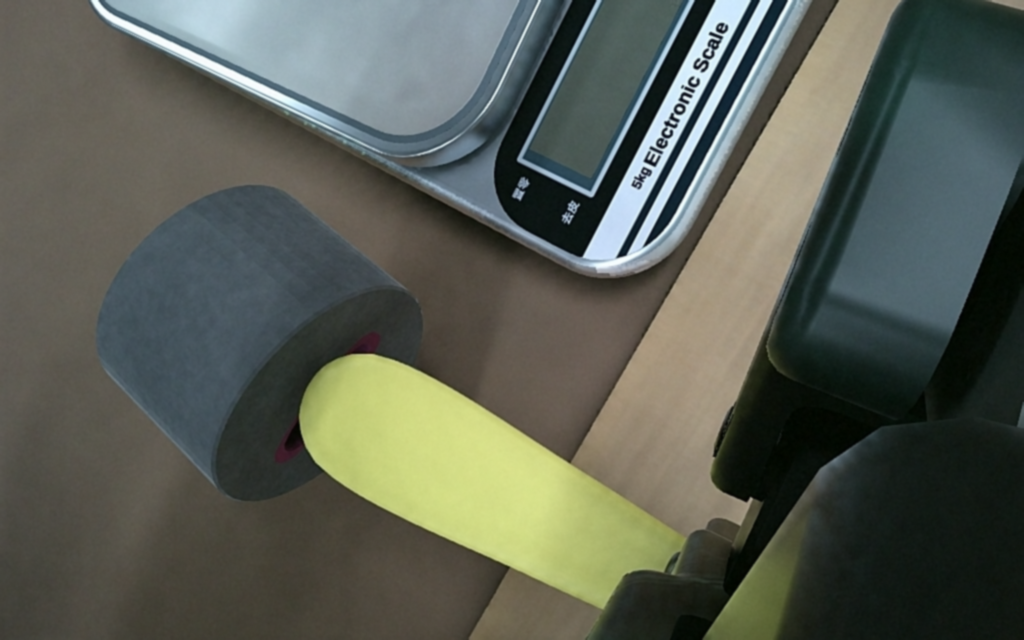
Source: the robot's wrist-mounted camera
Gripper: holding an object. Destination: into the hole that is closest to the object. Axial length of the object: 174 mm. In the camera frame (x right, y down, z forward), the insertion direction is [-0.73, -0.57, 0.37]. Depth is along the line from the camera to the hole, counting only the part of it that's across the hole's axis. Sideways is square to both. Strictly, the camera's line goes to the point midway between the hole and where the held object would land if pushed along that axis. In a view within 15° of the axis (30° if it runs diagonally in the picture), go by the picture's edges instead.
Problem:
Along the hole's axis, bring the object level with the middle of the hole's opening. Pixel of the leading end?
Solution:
(297, 377)

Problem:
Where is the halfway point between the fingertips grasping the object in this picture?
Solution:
(752, 623)

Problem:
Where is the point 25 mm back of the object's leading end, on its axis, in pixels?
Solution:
(427, 454)

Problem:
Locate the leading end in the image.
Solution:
(308, 387)

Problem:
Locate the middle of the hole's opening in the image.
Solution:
(327, 397)

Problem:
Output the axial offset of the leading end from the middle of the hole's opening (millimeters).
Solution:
3.1

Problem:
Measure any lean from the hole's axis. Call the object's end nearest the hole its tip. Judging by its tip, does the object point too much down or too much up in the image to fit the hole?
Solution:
down

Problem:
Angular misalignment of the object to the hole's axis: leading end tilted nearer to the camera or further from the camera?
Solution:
Nearer

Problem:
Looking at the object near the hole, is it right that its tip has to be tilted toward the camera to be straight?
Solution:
No

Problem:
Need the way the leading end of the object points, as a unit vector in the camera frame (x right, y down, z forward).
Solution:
[-0.86, -0.43, 0.28]

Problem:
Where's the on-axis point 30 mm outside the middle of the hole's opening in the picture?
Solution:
(437, 499)

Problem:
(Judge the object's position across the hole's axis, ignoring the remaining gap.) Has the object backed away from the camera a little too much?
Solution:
No
